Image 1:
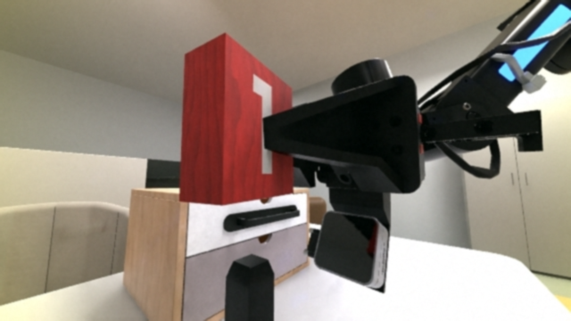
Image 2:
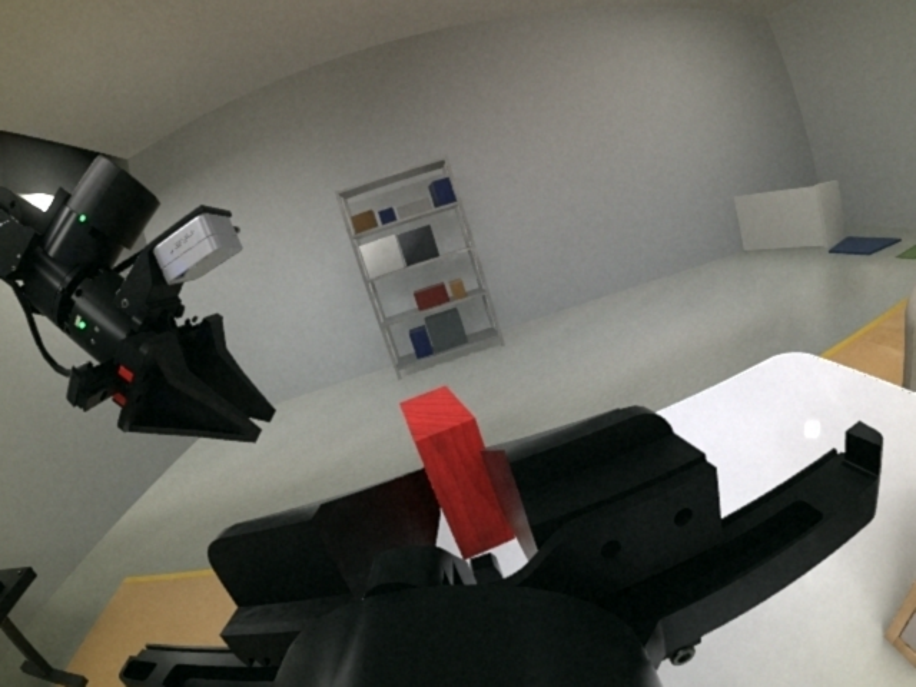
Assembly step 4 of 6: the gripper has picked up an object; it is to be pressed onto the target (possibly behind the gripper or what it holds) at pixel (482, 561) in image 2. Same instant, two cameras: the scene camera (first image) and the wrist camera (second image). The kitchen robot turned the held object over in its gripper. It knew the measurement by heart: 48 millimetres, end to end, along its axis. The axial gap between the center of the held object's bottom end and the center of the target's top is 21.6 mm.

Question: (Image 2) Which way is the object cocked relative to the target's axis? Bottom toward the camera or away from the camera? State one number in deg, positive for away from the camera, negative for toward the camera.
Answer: -2
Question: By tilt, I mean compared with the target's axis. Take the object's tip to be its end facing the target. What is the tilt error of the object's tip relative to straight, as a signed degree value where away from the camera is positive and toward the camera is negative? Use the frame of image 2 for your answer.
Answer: -2°
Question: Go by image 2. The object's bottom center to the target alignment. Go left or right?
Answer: left
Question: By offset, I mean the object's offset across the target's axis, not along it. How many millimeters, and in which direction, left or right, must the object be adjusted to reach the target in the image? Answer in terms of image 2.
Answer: 2.9 mm, left
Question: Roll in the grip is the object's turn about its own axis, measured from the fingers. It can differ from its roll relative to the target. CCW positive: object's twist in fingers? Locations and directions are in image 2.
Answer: +12°
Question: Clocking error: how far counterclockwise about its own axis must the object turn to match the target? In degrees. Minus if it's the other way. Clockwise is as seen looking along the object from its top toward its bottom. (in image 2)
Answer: -13
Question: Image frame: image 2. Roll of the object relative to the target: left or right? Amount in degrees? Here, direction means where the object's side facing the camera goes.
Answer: right, 13°
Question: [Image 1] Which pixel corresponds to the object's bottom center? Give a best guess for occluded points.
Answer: [246, 197]
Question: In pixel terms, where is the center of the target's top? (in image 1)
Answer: [250, 259]
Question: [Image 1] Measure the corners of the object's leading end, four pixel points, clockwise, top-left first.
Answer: [178, 201], [259, 192], [293, 193], [222, 205]
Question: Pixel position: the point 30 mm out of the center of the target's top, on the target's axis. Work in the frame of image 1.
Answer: [252, 174]
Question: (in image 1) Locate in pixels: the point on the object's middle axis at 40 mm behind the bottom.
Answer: [247, 93]
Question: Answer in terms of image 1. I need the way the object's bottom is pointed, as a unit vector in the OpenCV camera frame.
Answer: [0.01, 1.00, -0.09]
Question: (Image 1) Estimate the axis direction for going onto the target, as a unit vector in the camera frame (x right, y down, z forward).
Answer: [0.00, 0.99, -0.11]
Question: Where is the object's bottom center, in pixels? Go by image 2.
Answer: [473, 520]
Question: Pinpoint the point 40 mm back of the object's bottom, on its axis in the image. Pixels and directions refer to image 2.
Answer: [439, 430]
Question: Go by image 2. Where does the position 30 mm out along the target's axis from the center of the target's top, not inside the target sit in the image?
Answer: [460, 506]
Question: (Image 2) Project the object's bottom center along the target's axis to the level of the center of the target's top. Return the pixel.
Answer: [488, 559]
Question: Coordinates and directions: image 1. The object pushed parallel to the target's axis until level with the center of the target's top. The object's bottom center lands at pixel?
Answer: [244, 258]
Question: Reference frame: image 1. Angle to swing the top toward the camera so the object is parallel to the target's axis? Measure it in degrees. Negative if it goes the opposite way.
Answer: -1
